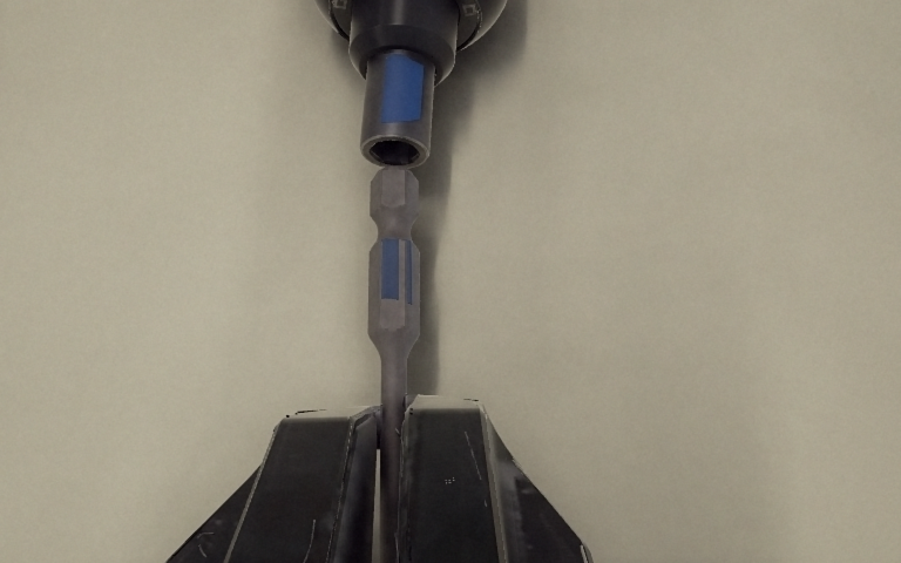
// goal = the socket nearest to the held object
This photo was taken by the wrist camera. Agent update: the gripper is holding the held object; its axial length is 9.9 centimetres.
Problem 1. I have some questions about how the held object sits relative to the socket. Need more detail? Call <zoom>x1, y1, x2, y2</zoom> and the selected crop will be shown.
<zoom>280, 90, 550, 360</zoom>
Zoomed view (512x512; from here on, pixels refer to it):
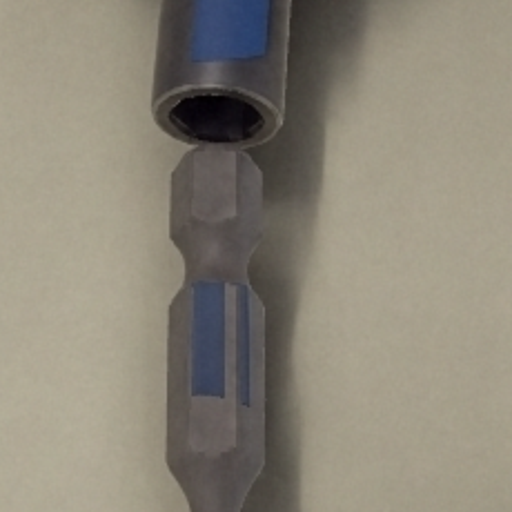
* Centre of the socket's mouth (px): (217, 119)
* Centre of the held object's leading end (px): (216, 161)
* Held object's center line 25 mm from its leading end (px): (215, 459)
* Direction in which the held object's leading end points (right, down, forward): [-0.03, -0.91, 0.42]
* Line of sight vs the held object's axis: 58°
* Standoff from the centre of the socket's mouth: 2.7 mm
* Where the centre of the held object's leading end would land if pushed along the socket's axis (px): (218, 130)
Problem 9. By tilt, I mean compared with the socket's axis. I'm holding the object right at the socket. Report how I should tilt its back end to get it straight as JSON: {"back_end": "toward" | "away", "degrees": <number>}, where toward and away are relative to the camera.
{"back_end": "away", "degrees": 5}
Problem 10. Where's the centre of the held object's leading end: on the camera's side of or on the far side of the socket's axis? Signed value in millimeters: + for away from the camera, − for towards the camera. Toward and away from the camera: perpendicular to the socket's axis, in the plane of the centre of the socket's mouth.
+1.8
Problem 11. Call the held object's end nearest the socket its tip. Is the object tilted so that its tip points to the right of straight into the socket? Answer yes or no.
no
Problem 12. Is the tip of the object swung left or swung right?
It's swung left.
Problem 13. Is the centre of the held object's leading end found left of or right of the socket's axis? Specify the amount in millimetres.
Right, 0.2 mm
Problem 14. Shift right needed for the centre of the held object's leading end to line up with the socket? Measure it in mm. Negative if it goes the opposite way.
-0.2
